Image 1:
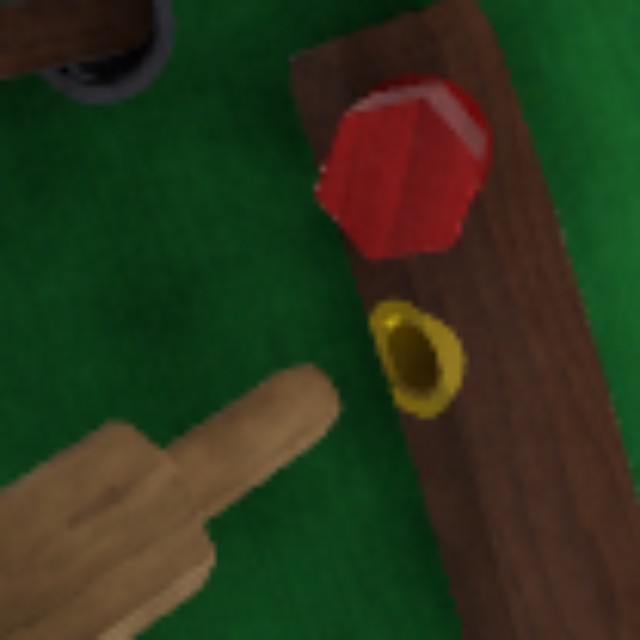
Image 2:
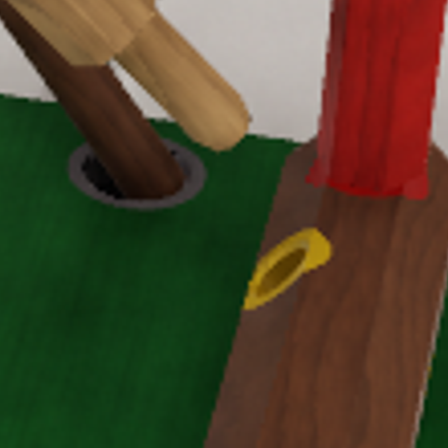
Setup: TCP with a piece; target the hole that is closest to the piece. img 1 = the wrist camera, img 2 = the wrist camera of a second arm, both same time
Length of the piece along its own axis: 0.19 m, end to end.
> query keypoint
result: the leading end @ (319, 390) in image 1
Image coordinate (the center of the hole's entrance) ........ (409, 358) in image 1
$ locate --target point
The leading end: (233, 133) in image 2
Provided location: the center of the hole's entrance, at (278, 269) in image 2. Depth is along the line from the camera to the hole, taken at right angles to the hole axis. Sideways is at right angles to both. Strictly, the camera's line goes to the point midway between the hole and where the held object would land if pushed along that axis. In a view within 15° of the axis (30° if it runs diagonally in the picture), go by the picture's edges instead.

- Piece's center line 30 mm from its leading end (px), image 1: (94, 547)
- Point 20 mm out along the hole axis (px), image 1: (271, 427)
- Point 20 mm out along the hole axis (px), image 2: (174, 160)
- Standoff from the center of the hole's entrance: 17.5 mm
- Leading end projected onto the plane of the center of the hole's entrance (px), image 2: (323, 229)
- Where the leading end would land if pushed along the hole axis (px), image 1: (441, 329)

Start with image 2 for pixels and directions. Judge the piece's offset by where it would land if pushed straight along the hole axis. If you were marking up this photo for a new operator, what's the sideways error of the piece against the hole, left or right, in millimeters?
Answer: Right, 7.5 mm

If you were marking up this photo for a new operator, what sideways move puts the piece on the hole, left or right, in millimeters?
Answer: Left, 7.5 mm

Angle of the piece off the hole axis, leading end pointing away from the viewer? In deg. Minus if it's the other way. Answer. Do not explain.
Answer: +8

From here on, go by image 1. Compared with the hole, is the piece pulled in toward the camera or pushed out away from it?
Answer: Pulled in

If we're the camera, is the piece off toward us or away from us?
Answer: toward us
